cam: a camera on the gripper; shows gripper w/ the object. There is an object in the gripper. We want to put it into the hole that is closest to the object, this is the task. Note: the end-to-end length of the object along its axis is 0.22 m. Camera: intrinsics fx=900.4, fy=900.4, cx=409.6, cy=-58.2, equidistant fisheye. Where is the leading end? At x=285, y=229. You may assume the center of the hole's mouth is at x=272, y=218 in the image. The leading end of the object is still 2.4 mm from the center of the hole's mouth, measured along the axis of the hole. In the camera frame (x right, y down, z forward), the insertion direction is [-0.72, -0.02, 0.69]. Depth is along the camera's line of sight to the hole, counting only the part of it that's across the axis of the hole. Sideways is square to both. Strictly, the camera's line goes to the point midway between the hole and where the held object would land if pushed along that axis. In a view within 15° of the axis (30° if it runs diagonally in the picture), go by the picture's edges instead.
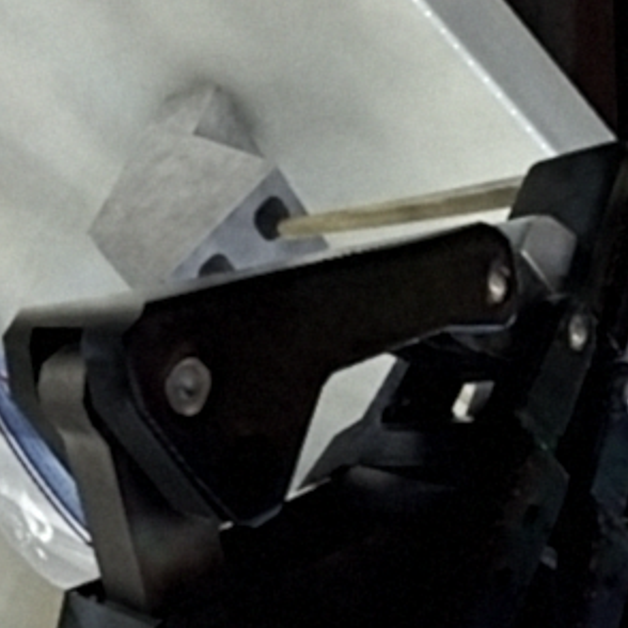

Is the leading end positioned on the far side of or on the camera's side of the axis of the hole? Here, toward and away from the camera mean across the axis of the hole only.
Far side
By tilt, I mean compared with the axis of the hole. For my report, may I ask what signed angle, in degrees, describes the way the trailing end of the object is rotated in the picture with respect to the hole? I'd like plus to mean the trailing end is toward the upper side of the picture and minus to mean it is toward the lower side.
+18°
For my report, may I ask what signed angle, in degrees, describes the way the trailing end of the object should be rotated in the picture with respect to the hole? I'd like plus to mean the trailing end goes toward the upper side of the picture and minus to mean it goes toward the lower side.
-18°
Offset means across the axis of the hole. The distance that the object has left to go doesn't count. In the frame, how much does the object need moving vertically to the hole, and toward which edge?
1.3 mm, toward the top edge
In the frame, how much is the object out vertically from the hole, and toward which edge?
1.3 mm, toward the bottom edge
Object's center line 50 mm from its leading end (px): x=433, y=207
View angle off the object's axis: 39 deg
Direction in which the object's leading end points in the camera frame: [-0.72, 0.31, 0.62]
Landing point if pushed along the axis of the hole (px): x=279, y=226
